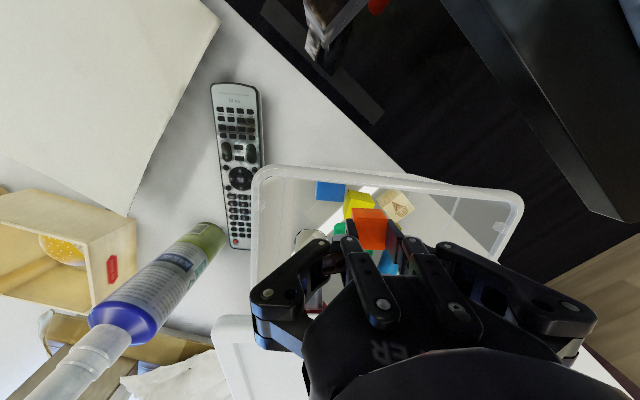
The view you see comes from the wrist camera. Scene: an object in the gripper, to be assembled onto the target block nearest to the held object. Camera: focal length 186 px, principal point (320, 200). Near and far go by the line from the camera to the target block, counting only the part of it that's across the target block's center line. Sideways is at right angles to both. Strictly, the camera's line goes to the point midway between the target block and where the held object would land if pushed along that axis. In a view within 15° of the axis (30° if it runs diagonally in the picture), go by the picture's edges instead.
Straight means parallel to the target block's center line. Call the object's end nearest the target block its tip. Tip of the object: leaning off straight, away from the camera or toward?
Away
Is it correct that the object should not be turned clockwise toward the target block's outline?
No
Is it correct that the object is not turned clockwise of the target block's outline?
Yes
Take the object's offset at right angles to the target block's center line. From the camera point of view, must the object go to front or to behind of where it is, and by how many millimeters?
To behind, 8.8 mm
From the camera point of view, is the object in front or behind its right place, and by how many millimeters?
In front, 8.8 mm
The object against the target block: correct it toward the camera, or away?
away
